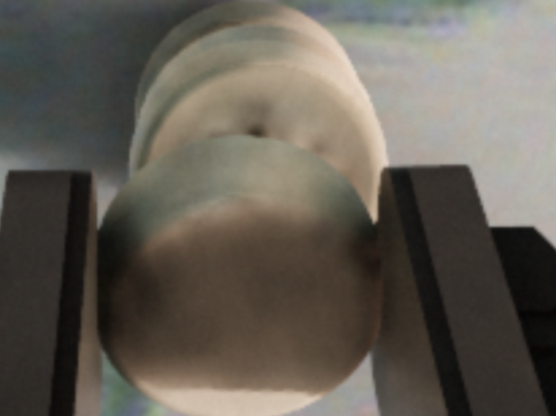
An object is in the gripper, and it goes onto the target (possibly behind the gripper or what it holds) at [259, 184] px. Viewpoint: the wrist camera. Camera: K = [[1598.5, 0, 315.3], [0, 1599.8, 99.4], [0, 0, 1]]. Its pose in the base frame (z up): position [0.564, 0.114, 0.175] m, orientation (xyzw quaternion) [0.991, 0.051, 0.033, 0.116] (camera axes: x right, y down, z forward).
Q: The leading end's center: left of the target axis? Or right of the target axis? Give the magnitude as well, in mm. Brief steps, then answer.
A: Leading end at (235, 244), target at (259, 184)
Gap along the axis ≈ 11.4 mm
Pushed straight on, it lands at (234, 205)
Its miss has a component of 26.0 px left
Scale that way ≈ 10.68 px/mm
Offset = 26.0 / 10.68 = 2.4 mm
Answer: left, 2.4 mm

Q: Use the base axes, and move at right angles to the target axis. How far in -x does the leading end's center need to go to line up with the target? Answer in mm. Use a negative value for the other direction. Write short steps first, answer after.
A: Move right ≈ 2.4 mm, along [0.99, 0.14, 0.00]
Move away from the camera ≈ -2.0 mm, along [0.14, -0.99, 0.00]
x: 2.4 × 0.99 + -2.0 × 0.14 = 2.1 mm
Answer: -2.1

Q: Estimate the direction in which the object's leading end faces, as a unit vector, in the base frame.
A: [-0.07, 0.31, -0.95]

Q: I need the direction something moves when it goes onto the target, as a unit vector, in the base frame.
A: [0.00, 0.00, -1.00]

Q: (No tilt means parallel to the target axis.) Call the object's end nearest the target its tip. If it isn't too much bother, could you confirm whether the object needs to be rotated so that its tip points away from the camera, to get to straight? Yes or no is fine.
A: Yes

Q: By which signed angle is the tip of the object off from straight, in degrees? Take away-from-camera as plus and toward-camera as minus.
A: -19°

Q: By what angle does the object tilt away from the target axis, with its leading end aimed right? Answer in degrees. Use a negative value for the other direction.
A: -2

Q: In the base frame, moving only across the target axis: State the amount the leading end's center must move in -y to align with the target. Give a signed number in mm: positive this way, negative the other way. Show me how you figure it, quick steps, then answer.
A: Move right ≈ 2.4 mm, along [0.99, 0.14, 0.00]
Move away from the camera ≈ -2.0 mm, along [0.14, -0.99, 0.00]
y: 2.4 × 0.14 + -2.0 × -0.99 = 2.3 mm
Answer: -2.3

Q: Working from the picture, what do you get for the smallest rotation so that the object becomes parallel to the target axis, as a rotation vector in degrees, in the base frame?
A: [-18, -4, 0]

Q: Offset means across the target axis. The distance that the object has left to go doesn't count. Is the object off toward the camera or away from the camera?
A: away from the camera

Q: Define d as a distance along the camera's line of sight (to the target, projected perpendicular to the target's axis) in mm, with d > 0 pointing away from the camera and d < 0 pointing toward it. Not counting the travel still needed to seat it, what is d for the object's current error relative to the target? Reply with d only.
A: 2.0
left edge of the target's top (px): (131, 189)
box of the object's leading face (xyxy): [96, 129, 371, 350]
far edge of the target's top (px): (264, 305)
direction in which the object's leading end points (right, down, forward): [-0.09, -0.53, 0.84]
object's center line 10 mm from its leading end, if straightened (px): (235, 284)
